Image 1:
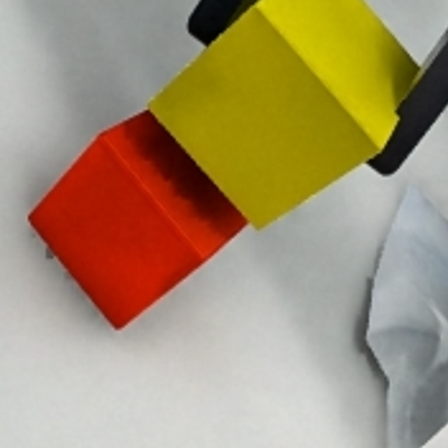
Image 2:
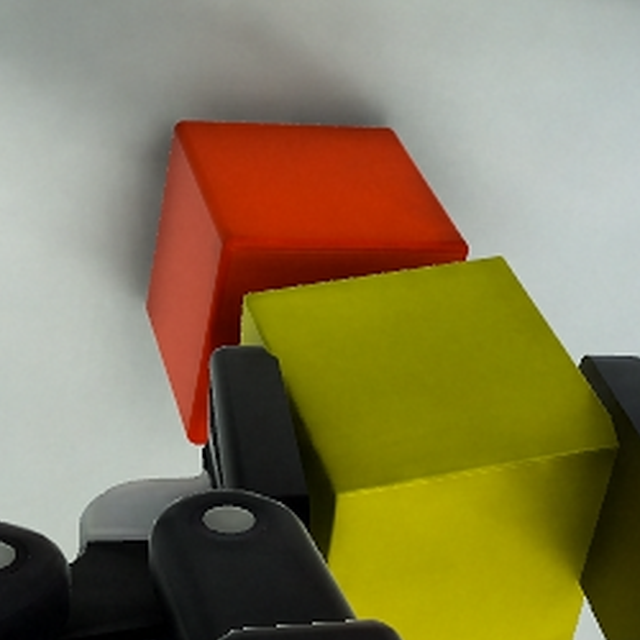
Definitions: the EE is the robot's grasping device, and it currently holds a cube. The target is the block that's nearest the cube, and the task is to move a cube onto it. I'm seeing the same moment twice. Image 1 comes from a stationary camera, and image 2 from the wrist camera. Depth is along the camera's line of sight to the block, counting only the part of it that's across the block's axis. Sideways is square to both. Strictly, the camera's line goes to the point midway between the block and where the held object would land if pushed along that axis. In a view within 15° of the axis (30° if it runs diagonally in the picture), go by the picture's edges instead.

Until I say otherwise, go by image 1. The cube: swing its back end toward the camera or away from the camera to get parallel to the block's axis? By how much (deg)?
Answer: away, 5°
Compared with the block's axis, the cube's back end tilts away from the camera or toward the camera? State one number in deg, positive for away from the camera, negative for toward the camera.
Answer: -5
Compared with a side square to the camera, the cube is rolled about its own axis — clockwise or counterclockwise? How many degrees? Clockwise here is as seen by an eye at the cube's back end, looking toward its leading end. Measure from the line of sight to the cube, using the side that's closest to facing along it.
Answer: counterclockwise, 6°
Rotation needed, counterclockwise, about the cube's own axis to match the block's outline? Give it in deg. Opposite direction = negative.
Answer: -8
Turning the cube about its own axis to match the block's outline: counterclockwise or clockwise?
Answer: clockwise
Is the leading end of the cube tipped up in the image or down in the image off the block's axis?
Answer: up
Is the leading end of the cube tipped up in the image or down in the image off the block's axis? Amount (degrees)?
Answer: up, 3°
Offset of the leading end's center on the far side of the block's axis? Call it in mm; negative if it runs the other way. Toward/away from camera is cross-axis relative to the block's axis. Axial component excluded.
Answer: 3.8
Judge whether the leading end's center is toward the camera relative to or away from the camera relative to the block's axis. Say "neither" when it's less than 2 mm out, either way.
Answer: away
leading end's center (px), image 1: (237,130)
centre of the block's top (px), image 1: (193,168)
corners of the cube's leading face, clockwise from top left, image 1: (144,106), (220,42), (315,150), (257,232)
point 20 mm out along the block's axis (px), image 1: (261,106)
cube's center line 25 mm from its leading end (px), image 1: (330,57)
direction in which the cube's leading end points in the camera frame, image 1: [-0.61, 0.51, 0.61]
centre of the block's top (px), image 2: (327,351)
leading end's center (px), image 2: (360,378)
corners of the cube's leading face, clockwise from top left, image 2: (242,292), (503,253), (464,453), (228,493)
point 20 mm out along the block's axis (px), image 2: (379,457)
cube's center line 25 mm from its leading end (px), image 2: (445,540)
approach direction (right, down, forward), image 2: [-0.18, -0.57, 0.80]
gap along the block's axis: 10.6 mm
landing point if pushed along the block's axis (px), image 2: (333,324)
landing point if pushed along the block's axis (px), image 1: (203,161)
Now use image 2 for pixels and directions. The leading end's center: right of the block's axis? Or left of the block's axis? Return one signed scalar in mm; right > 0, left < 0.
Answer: 2.0
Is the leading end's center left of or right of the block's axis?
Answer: right
